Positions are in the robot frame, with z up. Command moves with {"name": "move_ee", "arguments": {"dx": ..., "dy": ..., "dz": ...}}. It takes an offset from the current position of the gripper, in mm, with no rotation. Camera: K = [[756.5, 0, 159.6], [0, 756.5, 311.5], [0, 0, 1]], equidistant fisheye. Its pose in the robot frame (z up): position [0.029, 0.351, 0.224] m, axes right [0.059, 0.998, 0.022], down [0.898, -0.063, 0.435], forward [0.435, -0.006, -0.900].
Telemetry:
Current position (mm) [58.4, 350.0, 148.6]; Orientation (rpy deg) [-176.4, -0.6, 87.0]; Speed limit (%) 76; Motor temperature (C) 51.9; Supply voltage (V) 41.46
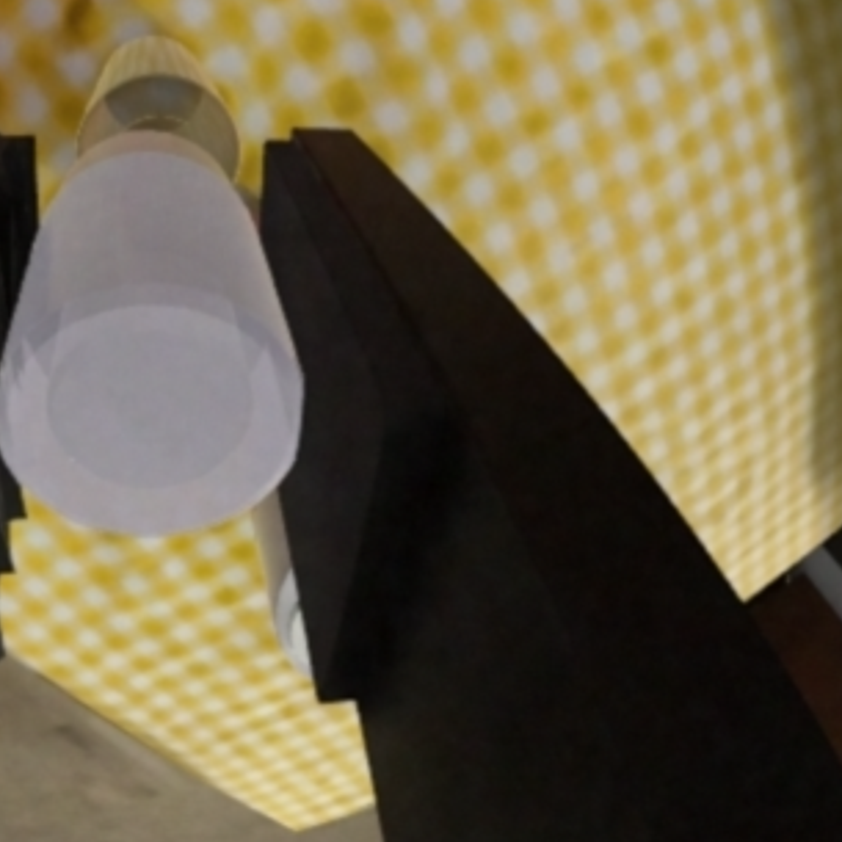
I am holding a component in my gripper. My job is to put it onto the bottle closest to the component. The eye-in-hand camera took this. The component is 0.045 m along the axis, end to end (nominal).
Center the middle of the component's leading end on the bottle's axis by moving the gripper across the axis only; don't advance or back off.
{"name": "move_ee", "arguments": {"dx": 2.6, "dy": 2.3, "dz": 0.0}}
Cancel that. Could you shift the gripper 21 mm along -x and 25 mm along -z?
{"name": "move_ee", "arguments": {"dx": -21.0, "dy": 0.0, "dz": -25.0}}
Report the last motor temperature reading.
51.9 C
